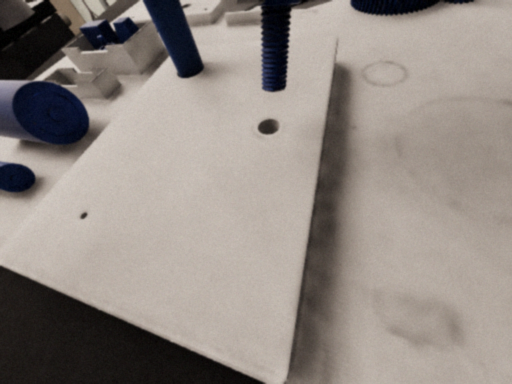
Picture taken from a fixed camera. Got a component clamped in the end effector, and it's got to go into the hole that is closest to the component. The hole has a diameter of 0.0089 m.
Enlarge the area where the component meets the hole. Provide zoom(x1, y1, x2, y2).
zoom(160, 0, 370, 210)
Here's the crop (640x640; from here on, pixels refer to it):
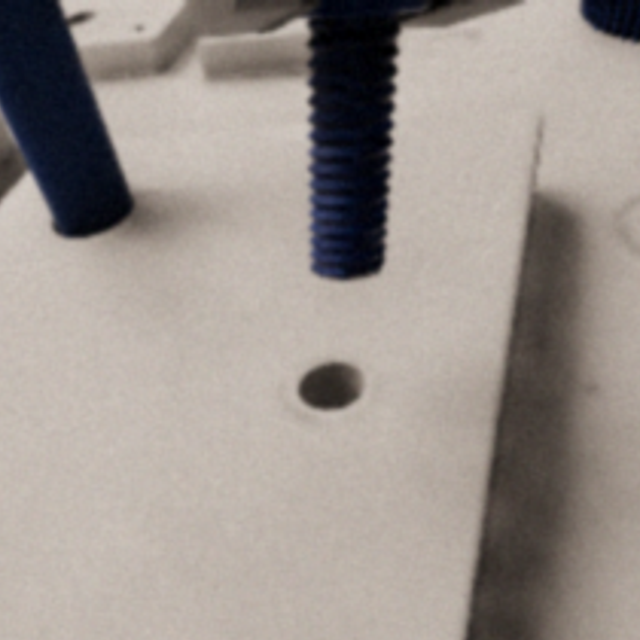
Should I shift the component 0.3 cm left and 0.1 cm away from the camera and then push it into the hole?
Not yet. Swing the component's top 7° left and 13° towards the camera, pivoting on its leading end. Then make that move, and push it straight in.
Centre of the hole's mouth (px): (331, 385)
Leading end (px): (347, 268)
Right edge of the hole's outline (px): (365, 380)
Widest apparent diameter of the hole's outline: 67 px
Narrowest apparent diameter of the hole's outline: 46 px
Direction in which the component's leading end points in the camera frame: [0.04, 0.68, 0.73]
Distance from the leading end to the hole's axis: 0.3 cm
